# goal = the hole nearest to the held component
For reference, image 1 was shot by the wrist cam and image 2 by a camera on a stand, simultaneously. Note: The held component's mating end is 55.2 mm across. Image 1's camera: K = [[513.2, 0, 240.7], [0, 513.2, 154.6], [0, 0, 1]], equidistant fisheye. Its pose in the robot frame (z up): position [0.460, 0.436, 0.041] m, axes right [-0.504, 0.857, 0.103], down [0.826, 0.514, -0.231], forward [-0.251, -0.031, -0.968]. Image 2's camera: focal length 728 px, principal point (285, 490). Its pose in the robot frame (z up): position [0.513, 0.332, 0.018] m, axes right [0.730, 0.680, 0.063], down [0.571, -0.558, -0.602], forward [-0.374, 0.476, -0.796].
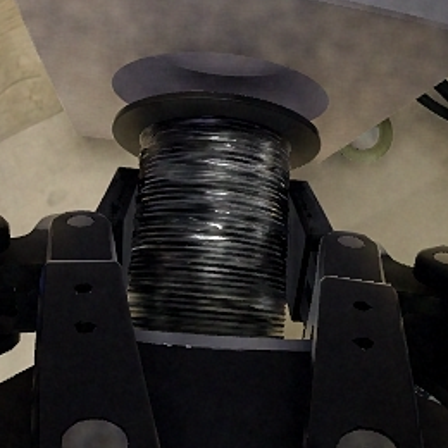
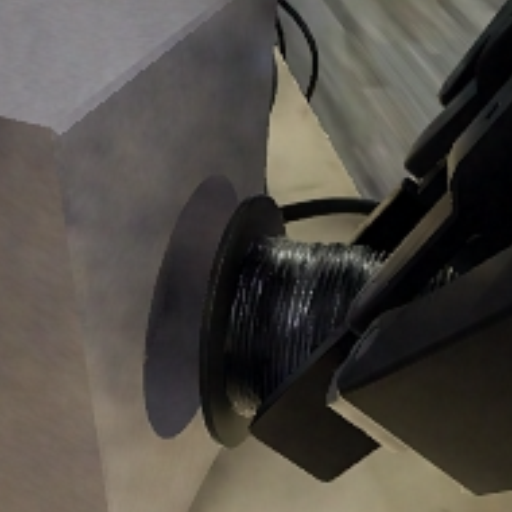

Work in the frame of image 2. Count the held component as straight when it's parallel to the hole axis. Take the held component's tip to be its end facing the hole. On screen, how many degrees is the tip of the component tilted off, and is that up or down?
5.0°, down
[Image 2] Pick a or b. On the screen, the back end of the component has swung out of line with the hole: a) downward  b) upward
b
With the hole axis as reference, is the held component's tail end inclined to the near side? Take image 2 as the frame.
Yes
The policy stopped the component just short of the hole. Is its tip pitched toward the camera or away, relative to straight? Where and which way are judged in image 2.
Its tip is pitched away from the camera.
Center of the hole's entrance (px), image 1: (219, 98)
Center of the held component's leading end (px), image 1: (216, 138)
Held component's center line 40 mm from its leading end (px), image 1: (204, 291)
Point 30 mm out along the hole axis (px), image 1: (209, 209)
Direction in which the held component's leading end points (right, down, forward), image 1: [0.06, -0.94, 0.34]
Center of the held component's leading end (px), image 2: (245, 325)
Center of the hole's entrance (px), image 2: (198, 312)
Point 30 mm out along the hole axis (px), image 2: (327, 345)
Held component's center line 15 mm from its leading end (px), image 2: (310, 336)
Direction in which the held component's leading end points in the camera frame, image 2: [-0.96, -0.20, 0.21]
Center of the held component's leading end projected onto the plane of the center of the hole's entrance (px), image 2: (198, 313)
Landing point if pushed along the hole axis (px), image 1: (220, 99)
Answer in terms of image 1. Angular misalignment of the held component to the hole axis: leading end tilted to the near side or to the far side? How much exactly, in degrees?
Far side, 6.3°
